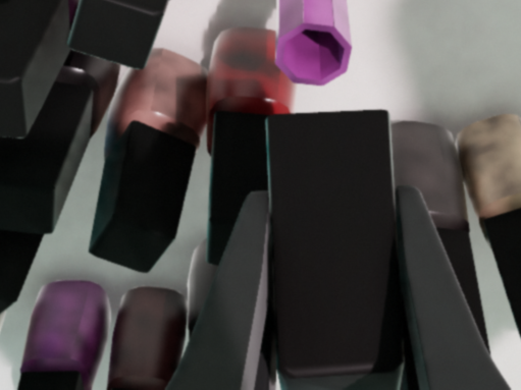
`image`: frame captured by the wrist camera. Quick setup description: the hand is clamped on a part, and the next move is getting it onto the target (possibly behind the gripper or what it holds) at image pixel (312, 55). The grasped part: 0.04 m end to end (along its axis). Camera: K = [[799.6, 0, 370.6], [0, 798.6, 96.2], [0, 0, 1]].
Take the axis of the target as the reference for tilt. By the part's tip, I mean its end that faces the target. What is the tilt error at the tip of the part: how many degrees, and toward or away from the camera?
16° toward the camera
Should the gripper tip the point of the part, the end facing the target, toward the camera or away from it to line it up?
Away from it
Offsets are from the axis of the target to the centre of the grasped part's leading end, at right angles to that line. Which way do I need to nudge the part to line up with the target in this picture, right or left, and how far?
Left, 2 mm
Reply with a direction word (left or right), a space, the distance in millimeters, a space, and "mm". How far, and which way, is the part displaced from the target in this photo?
right 2 mm
